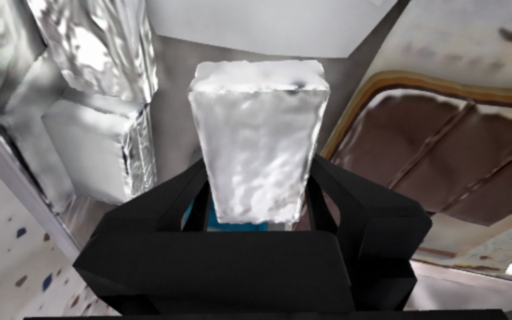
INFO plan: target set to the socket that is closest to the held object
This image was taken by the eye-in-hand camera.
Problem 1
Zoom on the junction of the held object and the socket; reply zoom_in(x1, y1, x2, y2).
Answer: zoom_in(140, 10, 450, 320)
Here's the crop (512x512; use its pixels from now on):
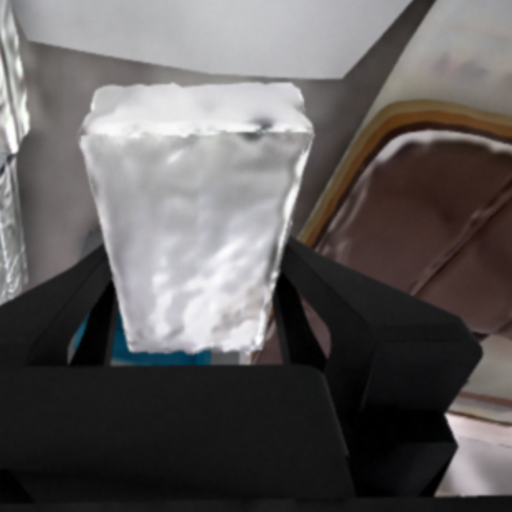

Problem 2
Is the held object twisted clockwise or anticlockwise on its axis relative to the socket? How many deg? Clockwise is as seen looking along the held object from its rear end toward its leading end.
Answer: 6° anticlockwise

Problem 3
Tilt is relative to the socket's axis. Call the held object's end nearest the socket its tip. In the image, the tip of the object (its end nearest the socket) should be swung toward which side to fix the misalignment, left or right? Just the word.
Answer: left

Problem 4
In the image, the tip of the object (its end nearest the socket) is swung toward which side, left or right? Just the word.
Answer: right

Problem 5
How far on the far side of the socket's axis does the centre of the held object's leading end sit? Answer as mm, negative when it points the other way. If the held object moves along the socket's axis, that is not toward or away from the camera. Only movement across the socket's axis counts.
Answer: -6

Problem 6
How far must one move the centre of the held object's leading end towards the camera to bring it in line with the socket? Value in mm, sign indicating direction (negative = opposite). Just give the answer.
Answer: -6

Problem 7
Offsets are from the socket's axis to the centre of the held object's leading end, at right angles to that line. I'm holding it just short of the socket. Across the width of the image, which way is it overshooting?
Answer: To the right.

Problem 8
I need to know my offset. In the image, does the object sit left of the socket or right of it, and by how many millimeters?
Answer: Right of it, 20 mm
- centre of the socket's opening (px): (146, 334)
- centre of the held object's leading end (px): (194, 330)
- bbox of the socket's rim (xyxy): [77, 298, 208, 374]
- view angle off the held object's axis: 31°
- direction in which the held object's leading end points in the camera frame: [0.00, 0.67, 0.74]
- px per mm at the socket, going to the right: 2.1
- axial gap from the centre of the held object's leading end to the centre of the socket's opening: 25 mm
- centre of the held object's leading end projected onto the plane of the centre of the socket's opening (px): (184, 357)
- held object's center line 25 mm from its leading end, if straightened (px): (207, 297)
